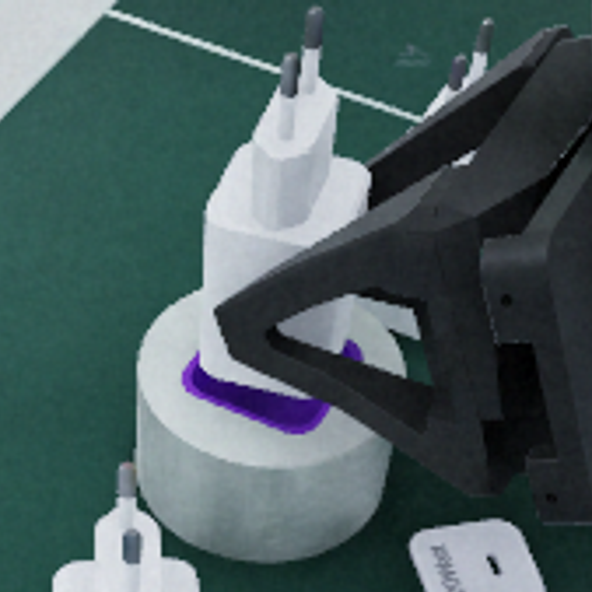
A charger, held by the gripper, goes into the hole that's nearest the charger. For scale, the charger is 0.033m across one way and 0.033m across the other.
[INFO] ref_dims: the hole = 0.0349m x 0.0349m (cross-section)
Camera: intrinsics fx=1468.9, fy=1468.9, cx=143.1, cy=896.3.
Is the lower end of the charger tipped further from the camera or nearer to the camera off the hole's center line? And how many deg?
Nearer, 1 deg
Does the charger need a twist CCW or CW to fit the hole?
It needs a 9° twist CW.
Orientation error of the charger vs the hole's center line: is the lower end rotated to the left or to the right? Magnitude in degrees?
Right, 1 deg
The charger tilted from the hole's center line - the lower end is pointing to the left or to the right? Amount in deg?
Right, 1 deg
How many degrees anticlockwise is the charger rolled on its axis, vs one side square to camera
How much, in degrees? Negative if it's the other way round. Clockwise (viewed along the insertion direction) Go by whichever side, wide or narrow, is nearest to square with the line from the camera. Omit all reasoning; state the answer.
-13
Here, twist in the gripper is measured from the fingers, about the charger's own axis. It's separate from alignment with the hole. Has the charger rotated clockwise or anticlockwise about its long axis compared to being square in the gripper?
Anticlockwise
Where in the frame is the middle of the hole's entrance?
(272, 367)
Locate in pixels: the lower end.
(275, 347)
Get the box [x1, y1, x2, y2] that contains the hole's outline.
[181, 304, 361, 433]
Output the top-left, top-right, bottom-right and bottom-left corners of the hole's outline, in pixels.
(242, 304), (361, 350), (303, 433), (181, 384)
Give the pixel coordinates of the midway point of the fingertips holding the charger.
(256, 290)
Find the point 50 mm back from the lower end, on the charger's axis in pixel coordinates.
(291, 165)
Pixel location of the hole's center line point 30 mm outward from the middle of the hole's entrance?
(284, 268)
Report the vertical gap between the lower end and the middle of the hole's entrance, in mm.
6.8 mm
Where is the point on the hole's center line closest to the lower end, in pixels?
(274, 346)
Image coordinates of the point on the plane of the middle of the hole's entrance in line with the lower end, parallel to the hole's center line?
(272, 368)
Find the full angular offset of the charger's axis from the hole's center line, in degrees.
2 deg
